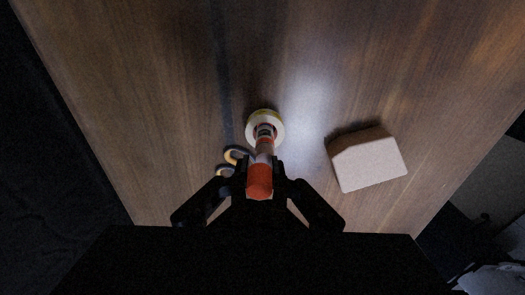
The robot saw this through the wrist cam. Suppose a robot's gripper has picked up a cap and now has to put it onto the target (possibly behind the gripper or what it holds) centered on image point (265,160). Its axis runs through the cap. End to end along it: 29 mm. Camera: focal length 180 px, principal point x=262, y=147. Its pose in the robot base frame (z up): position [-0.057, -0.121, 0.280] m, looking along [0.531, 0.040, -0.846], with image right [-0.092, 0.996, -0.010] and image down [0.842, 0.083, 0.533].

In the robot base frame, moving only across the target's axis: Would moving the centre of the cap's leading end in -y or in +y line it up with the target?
+y
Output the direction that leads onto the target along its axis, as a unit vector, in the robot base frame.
[0.00, 0.00, -1.00]
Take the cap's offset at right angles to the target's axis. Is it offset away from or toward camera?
Toward
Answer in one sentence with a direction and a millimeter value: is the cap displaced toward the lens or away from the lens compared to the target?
It is displaced 3.3 mm toward the lens.
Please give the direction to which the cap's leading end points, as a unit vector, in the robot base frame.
[-0.12, -0.01, -0.99]
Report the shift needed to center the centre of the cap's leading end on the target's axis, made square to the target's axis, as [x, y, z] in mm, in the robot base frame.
[2.8, 6.1, 0.0]
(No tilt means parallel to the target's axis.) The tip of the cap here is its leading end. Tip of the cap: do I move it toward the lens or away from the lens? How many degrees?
Away from the lens, 7°
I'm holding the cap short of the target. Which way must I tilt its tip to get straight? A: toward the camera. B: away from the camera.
B
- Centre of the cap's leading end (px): x=259, y=171
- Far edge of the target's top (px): x=264, y=168
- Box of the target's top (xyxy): [255, 152, 274, 168]
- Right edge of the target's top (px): x=274, y=160
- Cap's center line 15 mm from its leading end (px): x=259, y=181
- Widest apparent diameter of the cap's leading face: 24 px
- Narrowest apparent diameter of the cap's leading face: 17 px
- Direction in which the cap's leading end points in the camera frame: [0.01, -0.63, 0.78]
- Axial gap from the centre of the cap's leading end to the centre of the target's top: 24.6 mm
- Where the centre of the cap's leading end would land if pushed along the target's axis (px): x=260, y=158
